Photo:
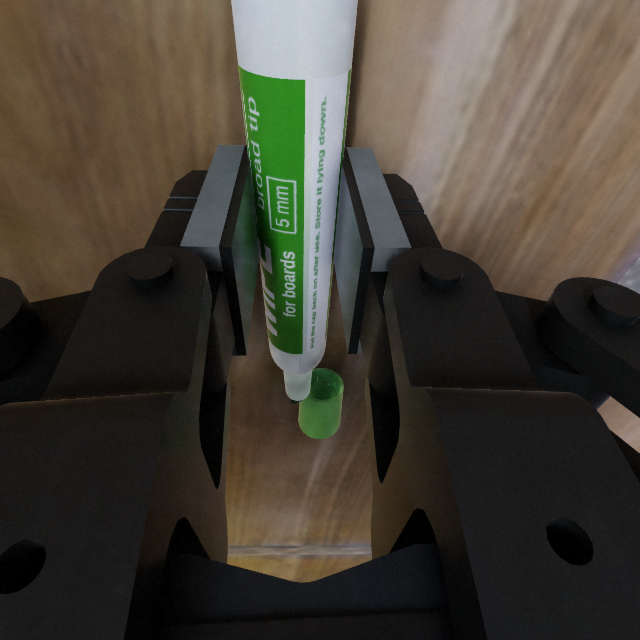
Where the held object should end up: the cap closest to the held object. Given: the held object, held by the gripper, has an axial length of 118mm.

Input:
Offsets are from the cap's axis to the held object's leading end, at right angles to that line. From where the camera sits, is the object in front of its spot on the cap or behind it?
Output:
in front

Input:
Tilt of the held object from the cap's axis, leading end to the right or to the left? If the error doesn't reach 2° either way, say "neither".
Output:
neither

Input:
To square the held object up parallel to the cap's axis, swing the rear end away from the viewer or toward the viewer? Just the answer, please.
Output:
away

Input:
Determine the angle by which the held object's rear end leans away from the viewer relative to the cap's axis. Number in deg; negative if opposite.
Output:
-3

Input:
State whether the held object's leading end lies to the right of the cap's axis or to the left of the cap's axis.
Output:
left

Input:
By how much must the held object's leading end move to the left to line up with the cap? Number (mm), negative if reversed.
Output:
-9.1
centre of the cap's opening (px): (322, 384)
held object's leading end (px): (295, 402)
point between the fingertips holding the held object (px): (296, 208)
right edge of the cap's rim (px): (340, 385)
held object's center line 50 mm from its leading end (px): (293, 294)
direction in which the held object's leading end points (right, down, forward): [-0.04, 0.69, 0.72]
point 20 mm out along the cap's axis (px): (325, 347)
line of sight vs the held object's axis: 32°
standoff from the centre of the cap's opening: 2.0 mm
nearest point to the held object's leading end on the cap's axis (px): (322, 380)
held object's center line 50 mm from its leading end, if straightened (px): (295, 288)
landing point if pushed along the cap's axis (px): (295, 405)
